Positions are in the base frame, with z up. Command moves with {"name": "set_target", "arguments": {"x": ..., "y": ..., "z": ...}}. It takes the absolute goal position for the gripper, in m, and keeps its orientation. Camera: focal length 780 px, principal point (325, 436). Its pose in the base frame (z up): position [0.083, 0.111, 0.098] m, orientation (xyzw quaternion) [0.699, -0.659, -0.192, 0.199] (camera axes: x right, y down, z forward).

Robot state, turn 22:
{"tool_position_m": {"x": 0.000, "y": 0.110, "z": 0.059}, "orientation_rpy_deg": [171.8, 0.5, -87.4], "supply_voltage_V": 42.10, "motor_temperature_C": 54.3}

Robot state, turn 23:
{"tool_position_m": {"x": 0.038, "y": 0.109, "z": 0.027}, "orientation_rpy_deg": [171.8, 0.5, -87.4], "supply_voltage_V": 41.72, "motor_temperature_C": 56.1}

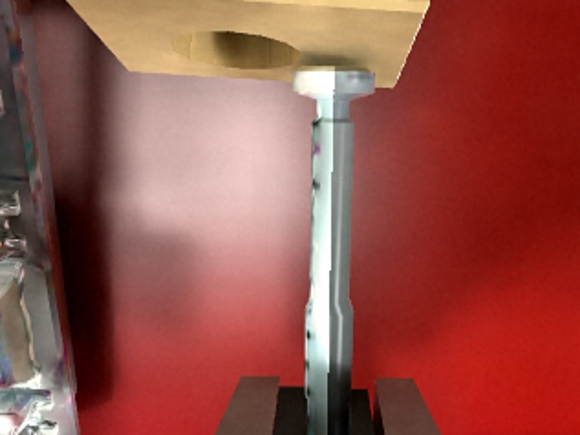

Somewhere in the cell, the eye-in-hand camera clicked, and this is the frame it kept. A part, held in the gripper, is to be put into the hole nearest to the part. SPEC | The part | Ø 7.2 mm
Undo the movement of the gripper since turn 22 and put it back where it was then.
{"name": "set_target", "arguments": {"x": 0.000, "y": 0.110, "z": 0.059}}
